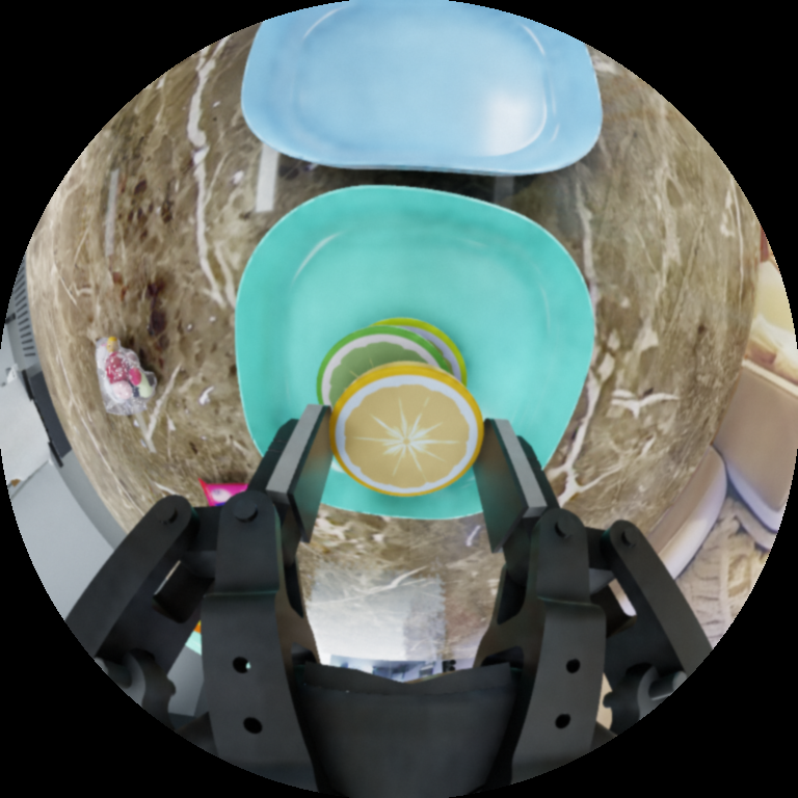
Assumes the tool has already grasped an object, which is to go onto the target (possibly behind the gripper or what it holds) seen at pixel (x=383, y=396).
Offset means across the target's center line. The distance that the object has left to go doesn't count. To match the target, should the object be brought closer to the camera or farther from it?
Closer

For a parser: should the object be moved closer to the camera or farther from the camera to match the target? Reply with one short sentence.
It should be moved closer to the camera.

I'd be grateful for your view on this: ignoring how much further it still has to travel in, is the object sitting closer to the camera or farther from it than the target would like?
farther

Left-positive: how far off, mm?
-8.9 mm

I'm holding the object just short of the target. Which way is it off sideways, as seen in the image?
Right.
